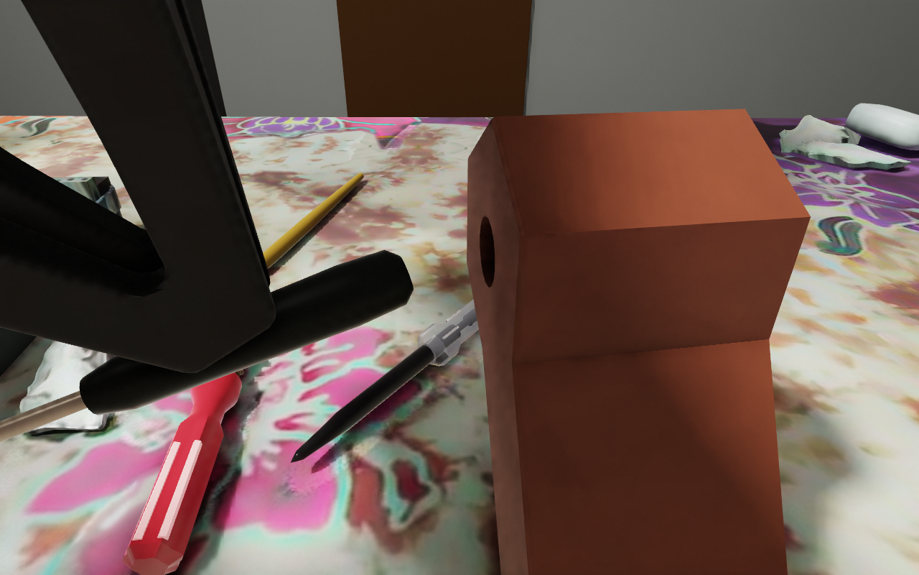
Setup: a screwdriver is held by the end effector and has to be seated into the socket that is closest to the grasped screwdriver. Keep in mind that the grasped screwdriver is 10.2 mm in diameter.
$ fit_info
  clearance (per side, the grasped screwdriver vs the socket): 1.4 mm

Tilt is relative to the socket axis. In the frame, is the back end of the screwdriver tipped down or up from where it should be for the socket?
down
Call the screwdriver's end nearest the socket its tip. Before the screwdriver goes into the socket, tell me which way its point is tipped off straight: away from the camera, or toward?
Away
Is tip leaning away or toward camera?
away
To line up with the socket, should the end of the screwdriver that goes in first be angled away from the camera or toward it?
toward
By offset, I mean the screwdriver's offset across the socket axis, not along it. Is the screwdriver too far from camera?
No
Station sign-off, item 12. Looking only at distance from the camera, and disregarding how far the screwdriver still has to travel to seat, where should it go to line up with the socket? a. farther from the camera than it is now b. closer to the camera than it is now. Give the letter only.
a
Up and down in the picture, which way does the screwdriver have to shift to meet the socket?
Up
